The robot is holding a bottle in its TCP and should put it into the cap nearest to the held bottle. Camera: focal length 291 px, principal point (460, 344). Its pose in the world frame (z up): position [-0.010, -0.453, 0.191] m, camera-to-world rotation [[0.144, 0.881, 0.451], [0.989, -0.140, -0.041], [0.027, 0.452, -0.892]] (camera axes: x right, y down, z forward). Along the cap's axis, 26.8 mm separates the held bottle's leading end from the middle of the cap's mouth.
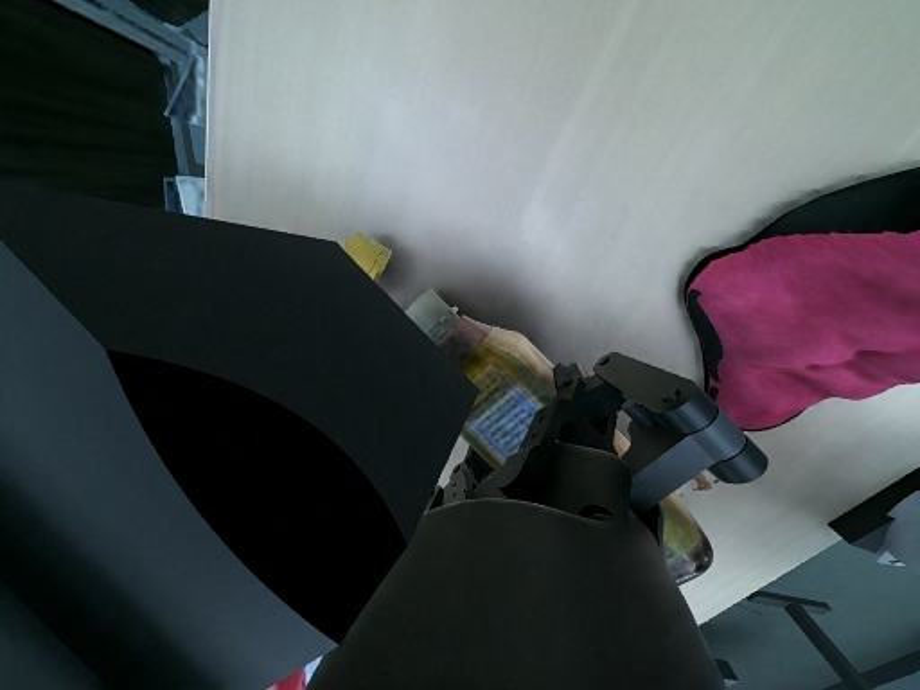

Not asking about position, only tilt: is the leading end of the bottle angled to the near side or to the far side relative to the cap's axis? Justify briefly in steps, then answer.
If it were straight, the bottle would be seen about 94° from end-on
It's seen about 79° from end-on
Its back end leans 94 - 79 = 15° to the near side, so its leading end points to the far side
Answer: far side
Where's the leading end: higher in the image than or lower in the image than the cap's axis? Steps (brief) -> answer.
Leading end at (416, 304), cap at (377, 275)
Gap along the axis ≈ 26.8 mm
Pushed straight in, it lands at (376, 280)
Its miss has a component of 4.3 px toward the bottom of the picture
Scale that way ≈ 1.77 px/mm
Offset = 4.3 / 1.77 = 2.4 mm
Answer: lower
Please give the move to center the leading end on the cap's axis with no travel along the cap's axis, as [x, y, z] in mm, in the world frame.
[-4.2, 3.8, 9.0]
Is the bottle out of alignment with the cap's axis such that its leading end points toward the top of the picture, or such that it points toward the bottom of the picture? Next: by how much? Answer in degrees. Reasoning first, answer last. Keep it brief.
Leading end at (416, 304)
50 mm back along its center line: (474, 362)
If it were straight, that would be at (483, 344)
The difference has a component of 19.1 px toward the bottom of the picture
At about 1.58 px/mm, that's 19.1 / 1.58 = 12.1 mm
Its back end leans asin(12.1 / 50) = 14° that way, so its leading end points toward the top of the picture
Answer: up, 14°
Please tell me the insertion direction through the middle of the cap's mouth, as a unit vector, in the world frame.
[-0.67, -0.74, 0.00]
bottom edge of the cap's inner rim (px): (365, 295)
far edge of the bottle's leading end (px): (419, 307)
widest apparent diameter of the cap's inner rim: 47 px
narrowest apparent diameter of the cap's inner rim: 4 px
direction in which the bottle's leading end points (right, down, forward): [-0.70, -0.71, -0.01]
